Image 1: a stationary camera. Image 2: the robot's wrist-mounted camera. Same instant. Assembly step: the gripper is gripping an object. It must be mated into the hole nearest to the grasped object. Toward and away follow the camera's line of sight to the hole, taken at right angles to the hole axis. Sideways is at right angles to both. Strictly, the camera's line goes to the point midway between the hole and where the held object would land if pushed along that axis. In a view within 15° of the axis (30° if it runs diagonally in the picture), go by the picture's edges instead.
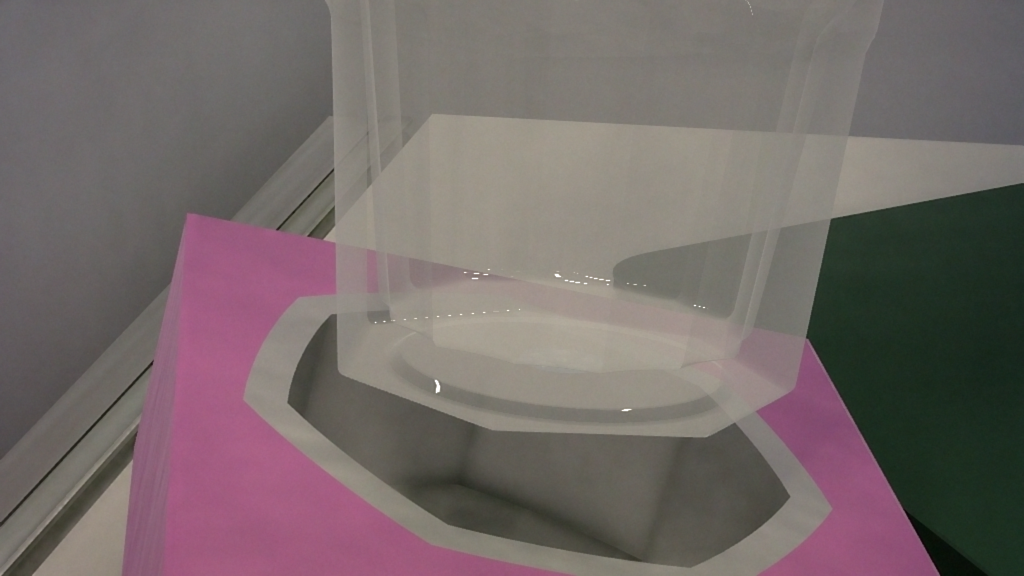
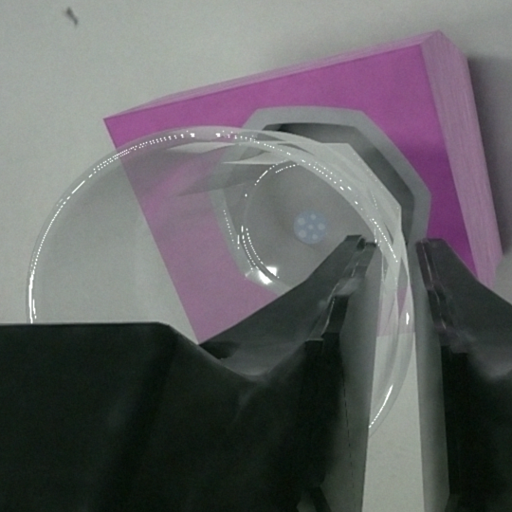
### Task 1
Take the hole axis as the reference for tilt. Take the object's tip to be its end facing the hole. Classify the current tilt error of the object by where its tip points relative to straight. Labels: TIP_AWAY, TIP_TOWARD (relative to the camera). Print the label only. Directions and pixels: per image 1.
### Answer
TIP_TOWARD

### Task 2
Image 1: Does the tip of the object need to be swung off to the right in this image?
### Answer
No.

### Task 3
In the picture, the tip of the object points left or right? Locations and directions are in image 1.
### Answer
right

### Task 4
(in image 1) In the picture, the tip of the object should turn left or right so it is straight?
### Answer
left

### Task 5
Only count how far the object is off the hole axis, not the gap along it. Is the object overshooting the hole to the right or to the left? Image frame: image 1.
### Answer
right

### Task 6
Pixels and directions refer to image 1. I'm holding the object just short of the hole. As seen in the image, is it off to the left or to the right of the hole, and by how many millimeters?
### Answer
To the right, 0.9 mm
